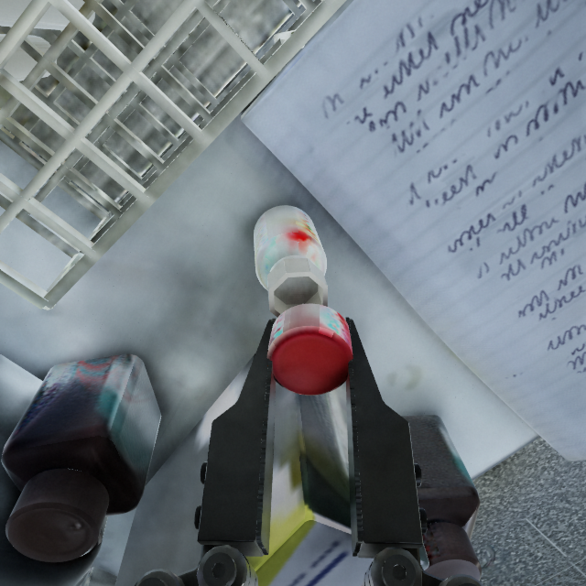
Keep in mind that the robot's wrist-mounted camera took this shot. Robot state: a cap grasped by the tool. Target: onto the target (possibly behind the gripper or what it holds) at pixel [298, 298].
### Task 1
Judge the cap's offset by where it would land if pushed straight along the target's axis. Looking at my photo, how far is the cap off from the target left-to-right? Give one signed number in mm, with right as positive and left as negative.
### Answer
+1.1 mm

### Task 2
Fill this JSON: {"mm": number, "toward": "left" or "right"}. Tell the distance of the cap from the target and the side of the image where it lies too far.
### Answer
{"mm": 1.1, "toward": "right"}

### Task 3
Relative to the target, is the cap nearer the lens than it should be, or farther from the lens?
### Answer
Farther

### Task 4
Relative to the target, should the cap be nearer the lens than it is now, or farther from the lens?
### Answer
Nearer

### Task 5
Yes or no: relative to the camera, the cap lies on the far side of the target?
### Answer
Yes

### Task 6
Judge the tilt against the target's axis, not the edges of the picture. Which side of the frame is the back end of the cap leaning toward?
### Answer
Left

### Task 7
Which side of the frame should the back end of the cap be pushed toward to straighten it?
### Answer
Right

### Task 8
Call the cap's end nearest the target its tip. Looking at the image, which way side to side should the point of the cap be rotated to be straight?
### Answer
Left
